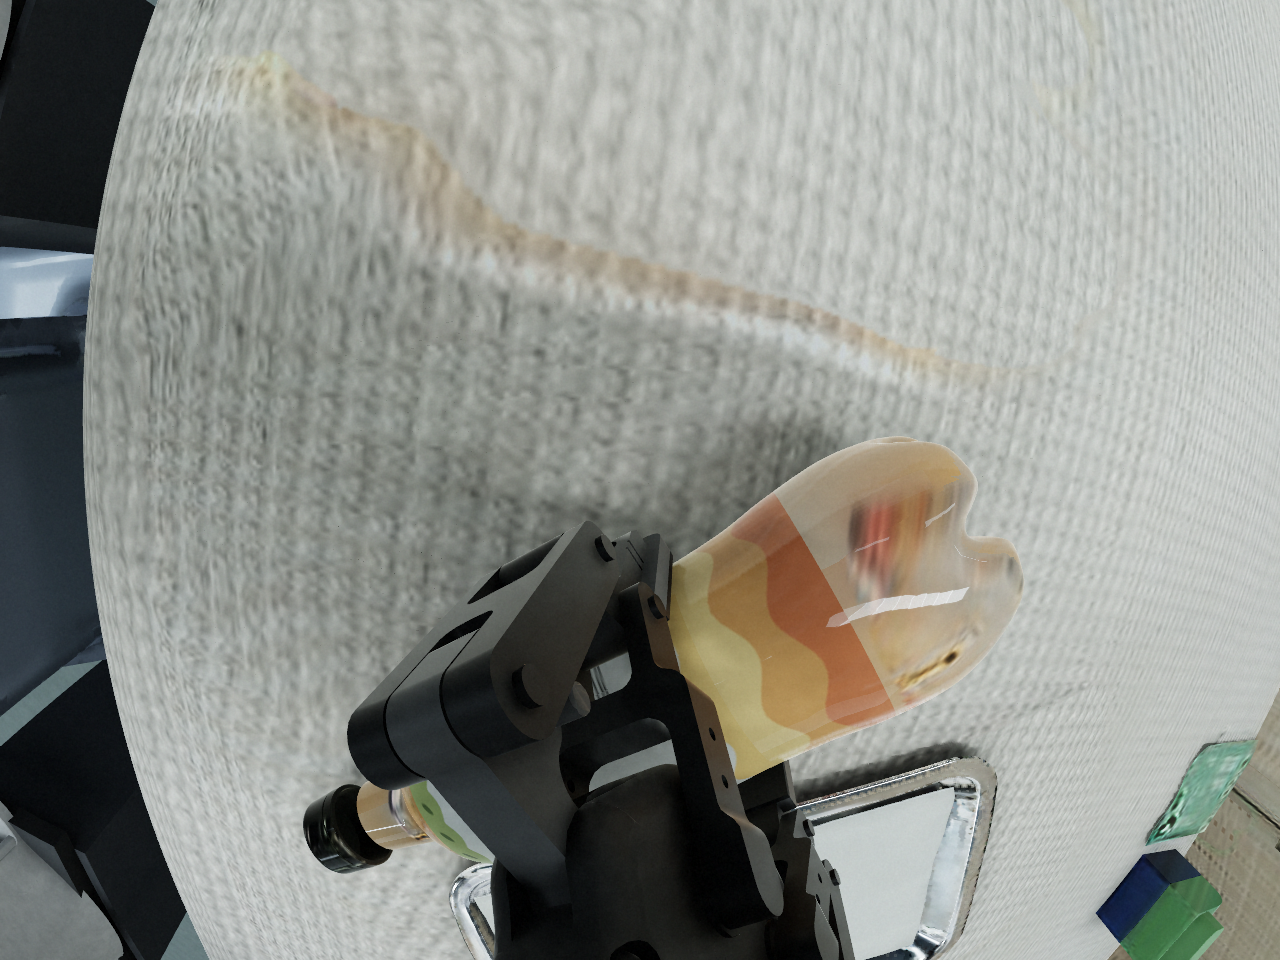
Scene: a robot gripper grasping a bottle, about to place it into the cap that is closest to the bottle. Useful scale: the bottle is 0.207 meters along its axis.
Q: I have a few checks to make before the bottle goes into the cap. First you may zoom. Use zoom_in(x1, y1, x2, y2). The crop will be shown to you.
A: zoom_in(260, 730, 470, 940)
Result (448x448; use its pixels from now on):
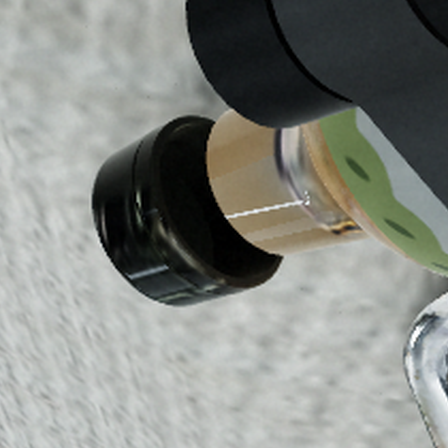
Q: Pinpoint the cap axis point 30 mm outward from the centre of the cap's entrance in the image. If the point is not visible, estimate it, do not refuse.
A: [350, 143]
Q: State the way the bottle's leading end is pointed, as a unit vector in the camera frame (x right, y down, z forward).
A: [-0.85, 0.51, 0.15]
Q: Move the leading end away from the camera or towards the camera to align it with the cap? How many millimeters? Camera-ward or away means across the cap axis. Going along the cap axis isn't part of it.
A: 1.9 mm away
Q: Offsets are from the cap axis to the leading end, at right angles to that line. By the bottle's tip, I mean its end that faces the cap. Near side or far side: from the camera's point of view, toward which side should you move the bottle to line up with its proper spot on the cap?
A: Far side
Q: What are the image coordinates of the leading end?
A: [267, 179]
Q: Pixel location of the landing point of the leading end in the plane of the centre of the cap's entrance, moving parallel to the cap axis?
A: [215, 202]
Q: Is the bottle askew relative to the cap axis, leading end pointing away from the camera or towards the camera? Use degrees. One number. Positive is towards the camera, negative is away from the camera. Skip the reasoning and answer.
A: -6
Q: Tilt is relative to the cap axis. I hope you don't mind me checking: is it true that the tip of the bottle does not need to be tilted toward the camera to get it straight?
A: No
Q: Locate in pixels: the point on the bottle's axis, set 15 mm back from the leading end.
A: [329, 156]
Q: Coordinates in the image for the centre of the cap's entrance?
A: [222, 199]
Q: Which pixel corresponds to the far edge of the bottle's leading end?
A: [314, 159]
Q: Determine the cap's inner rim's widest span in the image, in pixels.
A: 169
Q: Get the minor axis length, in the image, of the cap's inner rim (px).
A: 103
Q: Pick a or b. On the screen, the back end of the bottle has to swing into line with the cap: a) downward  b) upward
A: b
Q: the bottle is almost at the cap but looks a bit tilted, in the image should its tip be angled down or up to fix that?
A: its tip should be angled down.
